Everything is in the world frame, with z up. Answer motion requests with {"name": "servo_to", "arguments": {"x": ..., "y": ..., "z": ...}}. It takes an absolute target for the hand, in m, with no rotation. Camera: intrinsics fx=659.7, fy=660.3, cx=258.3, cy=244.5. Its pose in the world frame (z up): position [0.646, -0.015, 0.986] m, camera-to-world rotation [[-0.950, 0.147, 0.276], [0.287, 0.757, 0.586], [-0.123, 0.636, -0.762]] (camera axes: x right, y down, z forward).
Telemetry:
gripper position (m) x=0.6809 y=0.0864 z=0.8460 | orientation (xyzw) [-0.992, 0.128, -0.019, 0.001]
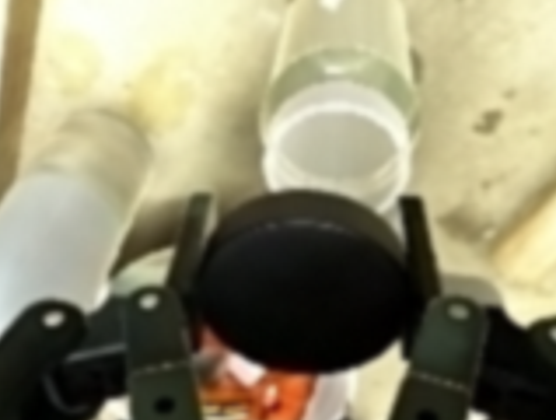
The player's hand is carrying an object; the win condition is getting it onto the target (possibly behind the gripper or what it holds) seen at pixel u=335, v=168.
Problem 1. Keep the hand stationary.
{"name": "servo_to", "arguments": {"x": 0.6809, "y": 0.0864, "z": 0.8460}}

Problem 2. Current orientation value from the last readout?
[-0.992, 0.128, -0.019, 0.001]
